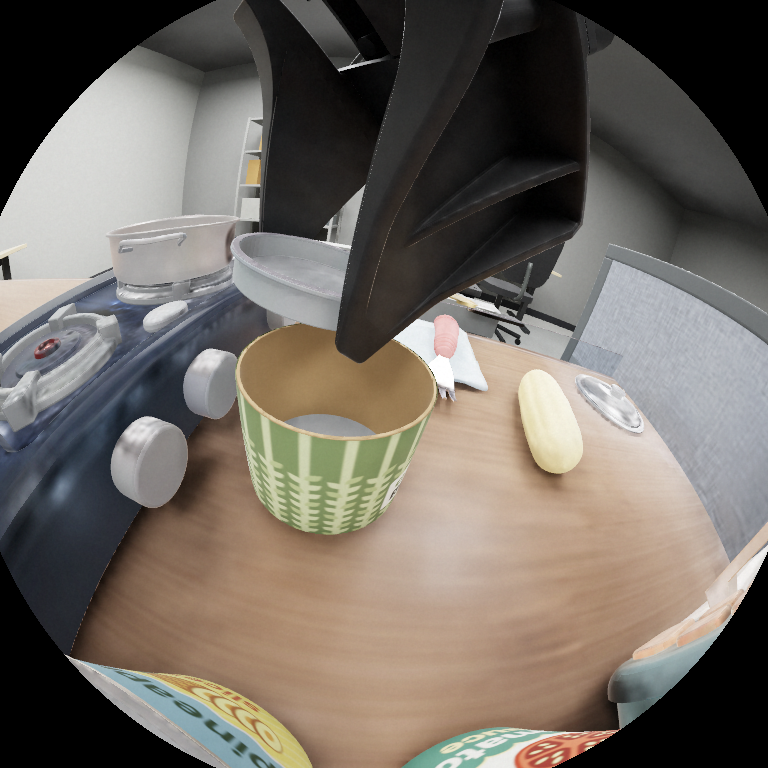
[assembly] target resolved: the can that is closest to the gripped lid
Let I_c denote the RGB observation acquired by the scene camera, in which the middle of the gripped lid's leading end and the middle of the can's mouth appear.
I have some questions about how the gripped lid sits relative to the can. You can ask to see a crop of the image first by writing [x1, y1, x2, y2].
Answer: [200, 150, 530, 480]
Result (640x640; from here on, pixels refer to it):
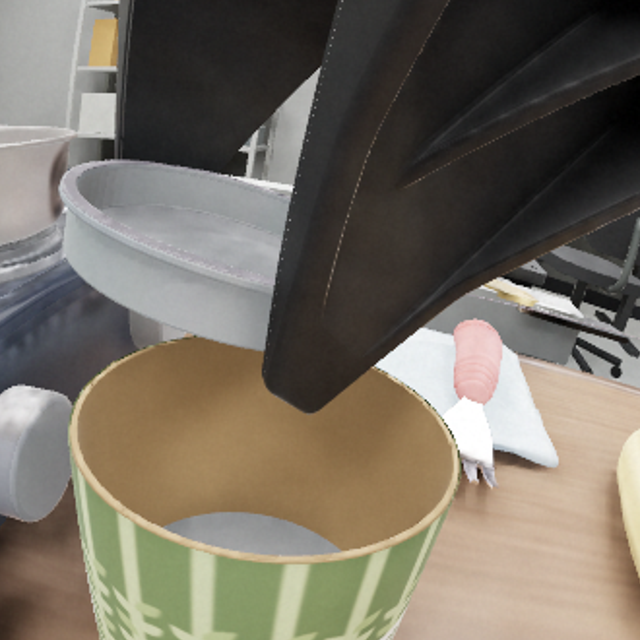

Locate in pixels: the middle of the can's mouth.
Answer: (269, 416)

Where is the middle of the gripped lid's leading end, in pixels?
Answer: (225, 270)

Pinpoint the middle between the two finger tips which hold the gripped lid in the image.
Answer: (193, 297)

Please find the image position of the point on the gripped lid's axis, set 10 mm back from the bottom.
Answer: (242, 218)

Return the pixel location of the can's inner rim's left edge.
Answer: (83, 398)

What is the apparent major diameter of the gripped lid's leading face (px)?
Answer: 326

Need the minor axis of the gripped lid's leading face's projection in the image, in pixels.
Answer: 115

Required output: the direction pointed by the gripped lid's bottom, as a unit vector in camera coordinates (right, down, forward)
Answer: [-0.39, 0.76, 0.52]

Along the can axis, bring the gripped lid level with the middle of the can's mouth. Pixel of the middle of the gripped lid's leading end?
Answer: (216, 350)

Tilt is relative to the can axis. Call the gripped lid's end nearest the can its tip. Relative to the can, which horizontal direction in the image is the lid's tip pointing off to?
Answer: Left

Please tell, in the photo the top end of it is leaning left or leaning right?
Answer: right

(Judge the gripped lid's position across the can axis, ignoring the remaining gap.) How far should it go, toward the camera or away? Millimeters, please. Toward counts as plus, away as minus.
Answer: +21.8 mm
